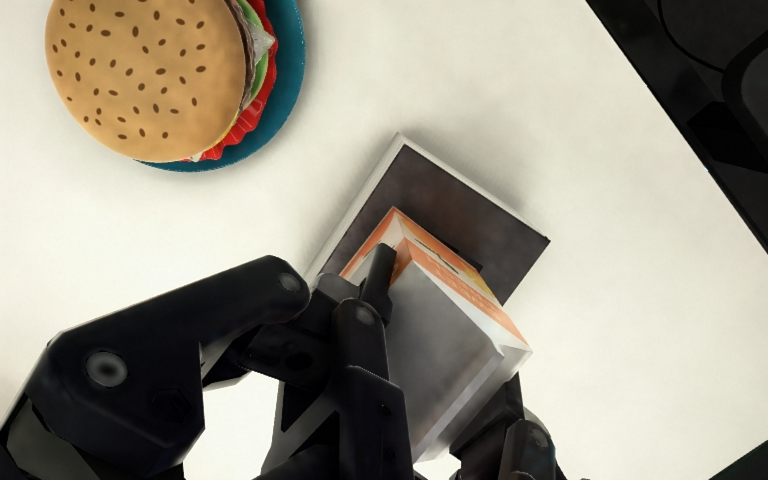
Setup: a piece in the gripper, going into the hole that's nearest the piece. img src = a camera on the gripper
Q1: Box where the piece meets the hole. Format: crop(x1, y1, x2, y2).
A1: crop(180, 60, 600, 480)
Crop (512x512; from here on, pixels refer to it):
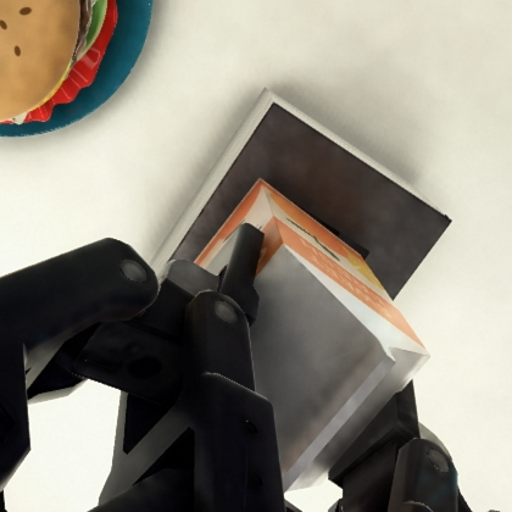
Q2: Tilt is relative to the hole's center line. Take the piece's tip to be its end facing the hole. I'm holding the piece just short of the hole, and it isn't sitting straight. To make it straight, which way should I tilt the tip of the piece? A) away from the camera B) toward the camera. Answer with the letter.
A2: B
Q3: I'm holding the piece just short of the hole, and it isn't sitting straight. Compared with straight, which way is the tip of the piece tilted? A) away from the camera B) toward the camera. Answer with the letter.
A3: A
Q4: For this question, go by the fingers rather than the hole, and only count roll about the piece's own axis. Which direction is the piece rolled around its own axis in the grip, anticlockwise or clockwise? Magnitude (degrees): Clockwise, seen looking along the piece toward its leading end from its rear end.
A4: clockwise, 1°
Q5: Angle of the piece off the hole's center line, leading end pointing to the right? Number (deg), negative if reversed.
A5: -2
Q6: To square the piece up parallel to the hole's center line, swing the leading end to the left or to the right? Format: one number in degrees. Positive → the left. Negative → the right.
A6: -2
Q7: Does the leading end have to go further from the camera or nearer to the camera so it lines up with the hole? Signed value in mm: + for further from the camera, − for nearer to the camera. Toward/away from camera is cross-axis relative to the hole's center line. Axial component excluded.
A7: 3.3
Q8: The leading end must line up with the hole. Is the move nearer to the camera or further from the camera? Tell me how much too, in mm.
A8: further, 3.3 mm
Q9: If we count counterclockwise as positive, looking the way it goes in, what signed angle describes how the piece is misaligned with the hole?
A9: -5°
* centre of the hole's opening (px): (280, 268)
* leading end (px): (273, 264)
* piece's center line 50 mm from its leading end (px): (291, 322)
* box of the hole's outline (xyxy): [189, 180, 371, 350]
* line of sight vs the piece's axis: 17°
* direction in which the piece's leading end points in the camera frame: [-0.06, -0.22, 0.97]
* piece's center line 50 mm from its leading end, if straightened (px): (286, 329)
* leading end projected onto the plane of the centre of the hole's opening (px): (272, 259)
